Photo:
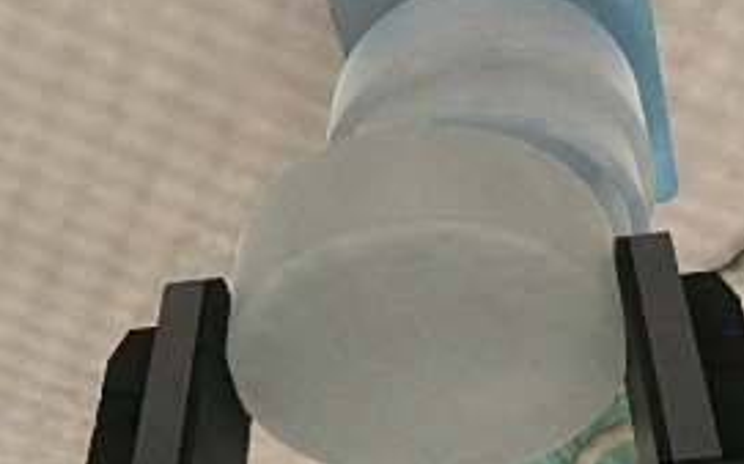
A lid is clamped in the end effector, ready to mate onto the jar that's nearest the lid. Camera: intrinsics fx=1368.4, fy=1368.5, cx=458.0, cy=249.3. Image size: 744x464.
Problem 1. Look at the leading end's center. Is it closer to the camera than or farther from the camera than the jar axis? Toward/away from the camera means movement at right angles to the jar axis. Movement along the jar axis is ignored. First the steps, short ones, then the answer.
Leading end at (426, 264), jar at (489, 255)
Gap along the axis ≈ 6.9 mm
Pushed straight on, it lands at (427, 236)
Its miss has a component of 18.5 px closer to the camera
Scale that way ≈ 6.05 px/mm
Offset = 18.5 / 6.05 = 3.1 mm
Final answer: Closer

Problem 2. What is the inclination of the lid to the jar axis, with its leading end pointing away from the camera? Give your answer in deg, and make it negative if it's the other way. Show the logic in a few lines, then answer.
If it were straight, the lid would be seen about 33° from end-on
It's seen about 46° from end-on
Its rear end leans 46 - 33 = 13° farther from the camera, so its leading end points closer to the camera
Final answer: -13

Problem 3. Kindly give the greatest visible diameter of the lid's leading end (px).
376

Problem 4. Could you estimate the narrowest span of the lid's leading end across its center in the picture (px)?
259

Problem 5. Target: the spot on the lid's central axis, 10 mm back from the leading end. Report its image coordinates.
(427, 320)

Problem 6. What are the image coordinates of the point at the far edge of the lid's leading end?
(426, 382)

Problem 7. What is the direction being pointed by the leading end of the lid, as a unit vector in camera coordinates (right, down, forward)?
[-0.03, -0.72, 0.70]

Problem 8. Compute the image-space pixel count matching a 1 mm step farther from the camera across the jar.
6.0

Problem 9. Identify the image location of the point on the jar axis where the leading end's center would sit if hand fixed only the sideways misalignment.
(489, 283)
